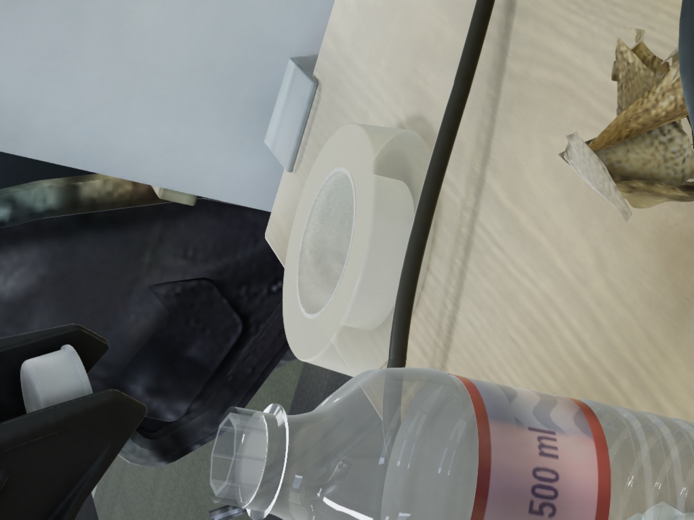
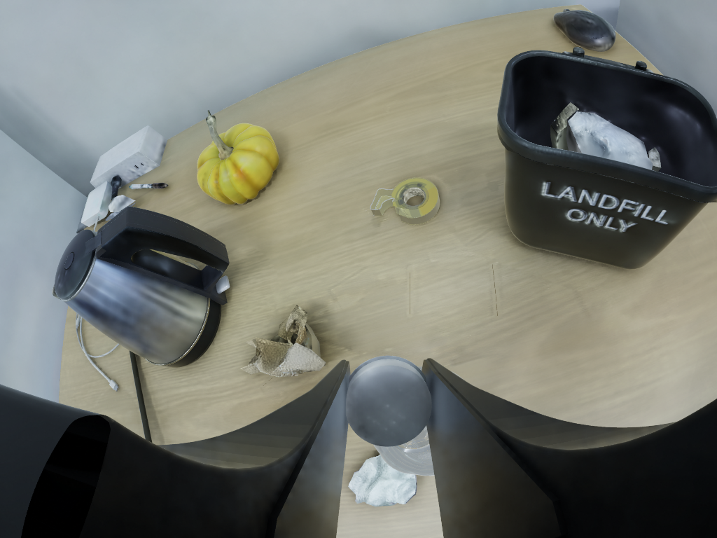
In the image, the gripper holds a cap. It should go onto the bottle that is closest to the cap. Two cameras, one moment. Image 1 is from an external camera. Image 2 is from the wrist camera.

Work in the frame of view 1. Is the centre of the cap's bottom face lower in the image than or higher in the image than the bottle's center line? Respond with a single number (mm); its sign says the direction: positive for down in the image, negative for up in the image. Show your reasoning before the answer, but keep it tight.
Leading end at [82, 399], bottle at [223, 454]
Gap along the axis ≈ 39.3 mm
Pushed straight on, it lands at [231, 426]
Its miss has a component of 28.9 px up in the image
Scale that way ≈ 3.9 px/mm
Offset = 28.9 / 3.9 = 7.4 mm
Answer: -7.4

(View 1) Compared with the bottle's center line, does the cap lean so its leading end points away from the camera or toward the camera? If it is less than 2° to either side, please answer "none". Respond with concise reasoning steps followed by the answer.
If it were straight, the cap would be seen about 78° from end-on
It's seen about 78° from end-on
Its tail end leans 78 - 78 = 0°
Answer: none

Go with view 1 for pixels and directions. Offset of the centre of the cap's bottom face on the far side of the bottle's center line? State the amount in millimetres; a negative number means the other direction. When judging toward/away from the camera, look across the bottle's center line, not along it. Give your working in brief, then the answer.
Leading end at [82, 399], bottle at [223, 454]
Gap along the axis ≈ 39.3 mm
Pushed straight on, it lands at [231, 426]
Its miss has a component of 3.1 px toward the camera
Scale that way ≈ 1.09 px/mm
Offset = 3.1 / 1.09 = 2.8 mm
Answer: -2.8

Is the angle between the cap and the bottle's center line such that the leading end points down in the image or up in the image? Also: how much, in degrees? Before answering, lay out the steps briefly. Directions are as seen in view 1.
Leading end at [82, 399]
10 mm back along its center line: [44, 410]
If it were straight, that would be at [43, 392]
The difference has a component of 17.2 px down in the image
At about 4.05 px/mm, that's 17.2 / 4.05 = 4.2 mm
Its tail end leans asin(4.2 / 10) = 25° that way, so its leading end points up in the image
Answer: up, 25°
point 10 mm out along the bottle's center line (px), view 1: [186, 447]
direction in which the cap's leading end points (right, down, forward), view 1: [0.91, -0.24, 0.35]
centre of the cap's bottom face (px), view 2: [387, 397]
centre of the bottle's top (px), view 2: [411, 420]
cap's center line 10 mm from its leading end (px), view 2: [388, 406]
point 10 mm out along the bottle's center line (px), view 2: [407, 420]
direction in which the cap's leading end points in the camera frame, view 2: [0.03, 0.07, 1.00]
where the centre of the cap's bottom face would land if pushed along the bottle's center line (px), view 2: [407, 403]

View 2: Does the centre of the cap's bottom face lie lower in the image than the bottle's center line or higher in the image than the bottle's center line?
higher

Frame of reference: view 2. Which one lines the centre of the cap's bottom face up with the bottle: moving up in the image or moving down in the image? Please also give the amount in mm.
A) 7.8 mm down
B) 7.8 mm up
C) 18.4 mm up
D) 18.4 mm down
A
